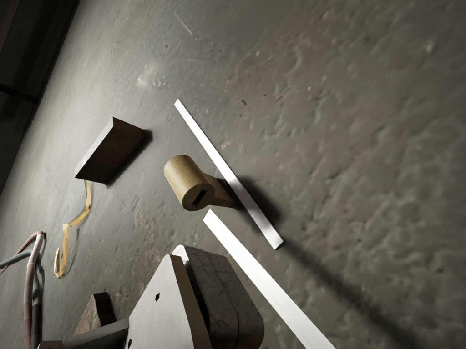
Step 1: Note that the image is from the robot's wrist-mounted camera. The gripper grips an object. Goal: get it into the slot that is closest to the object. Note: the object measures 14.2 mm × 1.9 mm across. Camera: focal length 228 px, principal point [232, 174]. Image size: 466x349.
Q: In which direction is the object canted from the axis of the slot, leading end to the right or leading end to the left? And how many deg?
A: Left, 5°
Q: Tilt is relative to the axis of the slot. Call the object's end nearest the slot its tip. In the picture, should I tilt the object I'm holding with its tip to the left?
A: No
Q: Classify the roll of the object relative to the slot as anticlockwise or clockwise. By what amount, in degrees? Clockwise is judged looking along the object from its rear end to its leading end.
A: Hard to tell from this view: probably between 20° clockwise and 8° anticlockwise. A closer look or another angle would help.
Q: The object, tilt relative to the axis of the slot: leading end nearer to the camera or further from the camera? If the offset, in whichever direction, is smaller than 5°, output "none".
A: Further
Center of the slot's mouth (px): [199, 197]
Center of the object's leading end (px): [207, 214]
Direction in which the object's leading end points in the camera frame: [-0.55, -0.42, 0.73]
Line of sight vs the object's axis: 46°
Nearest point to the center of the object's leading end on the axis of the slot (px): [209, 213]
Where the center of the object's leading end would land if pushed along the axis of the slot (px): [197, 199]
